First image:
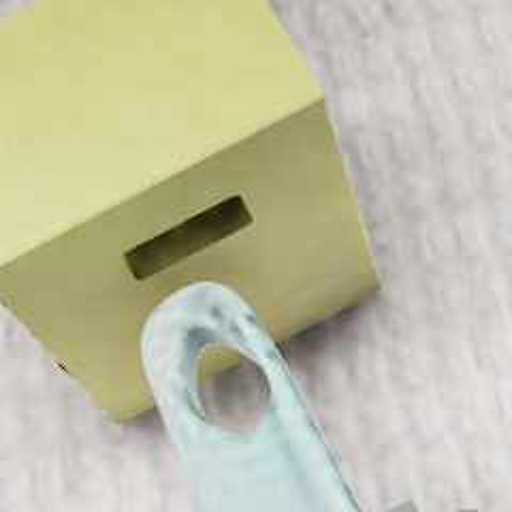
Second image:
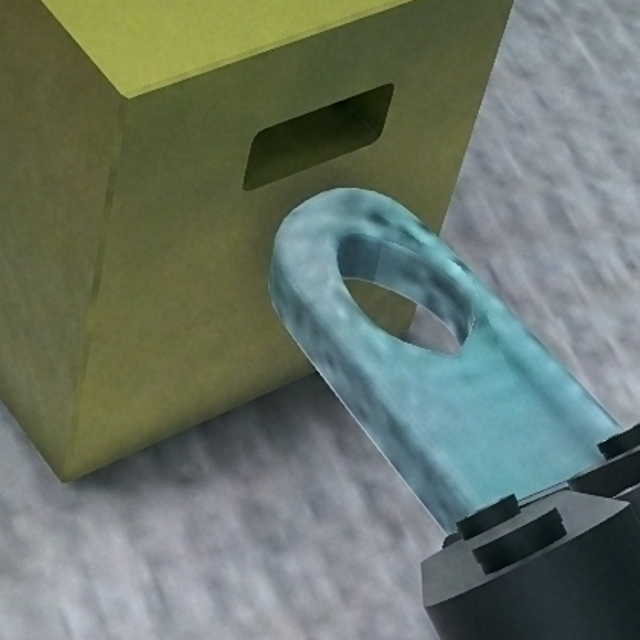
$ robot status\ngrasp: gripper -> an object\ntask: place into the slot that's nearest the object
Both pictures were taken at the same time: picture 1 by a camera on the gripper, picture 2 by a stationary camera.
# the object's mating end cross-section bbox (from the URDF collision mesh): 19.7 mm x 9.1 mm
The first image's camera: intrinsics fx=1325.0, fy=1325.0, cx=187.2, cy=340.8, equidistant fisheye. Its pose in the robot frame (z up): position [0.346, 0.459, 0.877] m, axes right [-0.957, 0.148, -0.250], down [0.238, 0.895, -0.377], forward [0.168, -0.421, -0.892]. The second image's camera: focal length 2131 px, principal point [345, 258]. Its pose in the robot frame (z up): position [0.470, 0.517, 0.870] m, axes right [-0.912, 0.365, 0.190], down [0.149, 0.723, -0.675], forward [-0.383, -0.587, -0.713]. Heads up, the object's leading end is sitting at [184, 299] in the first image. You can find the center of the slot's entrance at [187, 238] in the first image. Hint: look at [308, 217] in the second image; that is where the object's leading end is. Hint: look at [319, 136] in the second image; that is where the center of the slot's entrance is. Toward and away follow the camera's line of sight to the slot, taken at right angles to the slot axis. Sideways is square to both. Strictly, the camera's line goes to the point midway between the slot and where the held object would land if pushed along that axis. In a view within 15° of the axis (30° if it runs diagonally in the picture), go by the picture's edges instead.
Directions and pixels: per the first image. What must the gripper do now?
Twist the object 3.5° clockwise, as seen from its rear end. Move the object 4.6 mm right and 5.7 mm towards the camera. Then push it straight in.
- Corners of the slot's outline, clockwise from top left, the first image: [118, 255], [240, 192], [254, 222], [137, 283]
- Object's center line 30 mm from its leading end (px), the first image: [261, 464]
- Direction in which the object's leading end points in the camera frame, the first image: [-0.37, -0.81, 0.46]
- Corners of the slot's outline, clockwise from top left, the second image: [253, 132], [396, 80], [379, 140], [240, 194]
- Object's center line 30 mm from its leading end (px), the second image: [465, 396]
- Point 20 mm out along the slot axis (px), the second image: [422, 250]
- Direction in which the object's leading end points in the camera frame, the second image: [-0.58, -0.66, 0.49]
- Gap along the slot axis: 6.3 mm
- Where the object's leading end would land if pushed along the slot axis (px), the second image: [277, 182]
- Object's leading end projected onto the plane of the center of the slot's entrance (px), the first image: [169, 268]
